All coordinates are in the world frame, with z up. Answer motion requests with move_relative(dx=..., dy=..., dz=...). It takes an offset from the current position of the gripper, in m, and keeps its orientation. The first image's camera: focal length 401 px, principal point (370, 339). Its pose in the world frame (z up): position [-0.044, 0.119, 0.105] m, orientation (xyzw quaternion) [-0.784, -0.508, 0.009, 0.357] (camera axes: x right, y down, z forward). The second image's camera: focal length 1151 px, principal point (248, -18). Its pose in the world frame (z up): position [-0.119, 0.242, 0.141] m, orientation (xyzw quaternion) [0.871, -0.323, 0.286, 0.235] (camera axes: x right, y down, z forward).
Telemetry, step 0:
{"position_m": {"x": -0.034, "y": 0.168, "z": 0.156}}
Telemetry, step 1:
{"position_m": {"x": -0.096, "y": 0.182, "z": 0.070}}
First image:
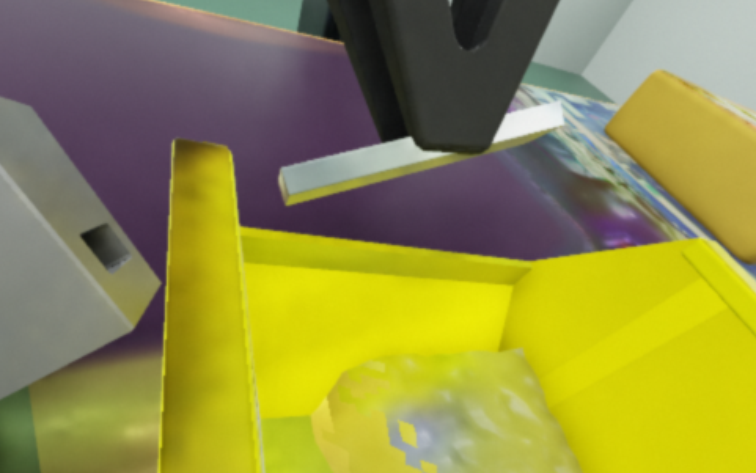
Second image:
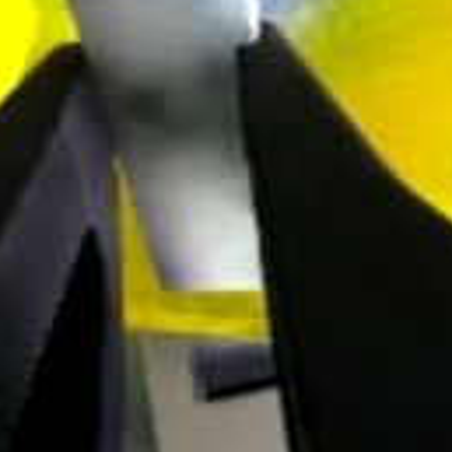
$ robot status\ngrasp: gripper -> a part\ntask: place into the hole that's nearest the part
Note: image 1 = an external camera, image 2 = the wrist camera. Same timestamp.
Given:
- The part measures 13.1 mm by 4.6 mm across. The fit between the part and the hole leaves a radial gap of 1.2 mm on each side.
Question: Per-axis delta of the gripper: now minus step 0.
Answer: {"x": -0.062, "y": 0.014, "z": -0.086}
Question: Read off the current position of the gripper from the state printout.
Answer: {"x": -0.096, "y": 0.182, "z": 0.070}
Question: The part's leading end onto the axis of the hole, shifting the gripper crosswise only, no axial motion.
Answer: move_relative(dx=-0.002, dy=-0.002, dz=0.003)
